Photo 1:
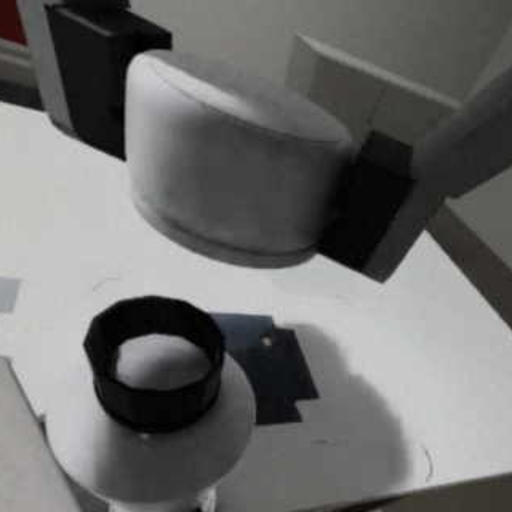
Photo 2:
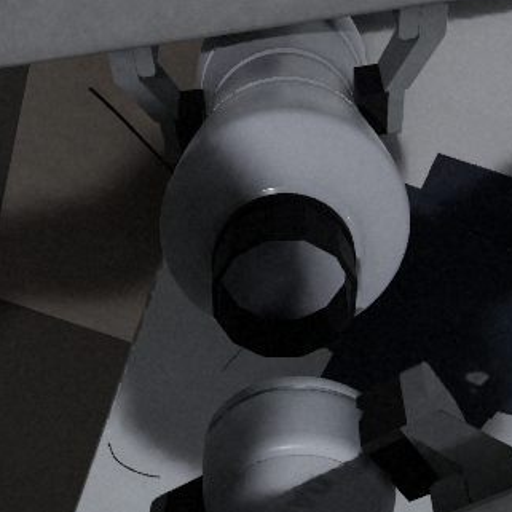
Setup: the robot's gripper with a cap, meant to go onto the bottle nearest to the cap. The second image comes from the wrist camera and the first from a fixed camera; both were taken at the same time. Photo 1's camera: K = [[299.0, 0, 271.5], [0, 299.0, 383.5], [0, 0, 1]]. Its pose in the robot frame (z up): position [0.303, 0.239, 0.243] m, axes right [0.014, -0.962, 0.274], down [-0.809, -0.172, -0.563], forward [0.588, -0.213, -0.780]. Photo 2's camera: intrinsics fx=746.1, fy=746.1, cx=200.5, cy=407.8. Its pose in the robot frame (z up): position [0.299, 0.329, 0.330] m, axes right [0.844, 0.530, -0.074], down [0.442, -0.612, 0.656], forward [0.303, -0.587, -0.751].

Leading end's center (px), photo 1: (233, 211)
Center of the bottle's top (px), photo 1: (160, 339)
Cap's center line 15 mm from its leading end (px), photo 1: (249, 123)
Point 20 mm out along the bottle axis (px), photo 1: (158, 274)
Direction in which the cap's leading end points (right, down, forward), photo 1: [-0.28, 0.57, 0.78]
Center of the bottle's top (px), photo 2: (283, 300)
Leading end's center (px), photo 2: (296, 446)
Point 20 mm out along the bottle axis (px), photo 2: (284, 351)
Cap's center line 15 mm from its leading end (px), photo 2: (298, 497)
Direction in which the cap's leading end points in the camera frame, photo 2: [0.07, -0.66, 0.75]
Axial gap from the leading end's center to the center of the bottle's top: 30.9 mm
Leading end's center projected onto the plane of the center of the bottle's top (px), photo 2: (293, 360)
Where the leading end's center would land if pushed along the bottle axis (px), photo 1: (215, 317)
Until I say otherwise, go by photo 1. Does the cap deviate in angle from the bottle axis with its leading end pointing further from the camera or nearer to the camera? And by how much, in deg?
0°
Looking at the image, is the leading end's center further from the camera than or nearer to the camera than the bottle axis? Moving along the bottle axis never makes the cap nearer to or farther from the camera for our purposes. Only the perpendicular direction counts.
Further
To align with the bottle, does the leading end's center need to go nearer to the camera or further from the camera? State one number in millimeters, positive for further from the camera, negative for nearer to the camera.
-11.0
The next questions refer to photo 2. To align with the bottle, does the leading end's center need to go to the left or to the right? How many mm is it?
Left, 2.1 mm
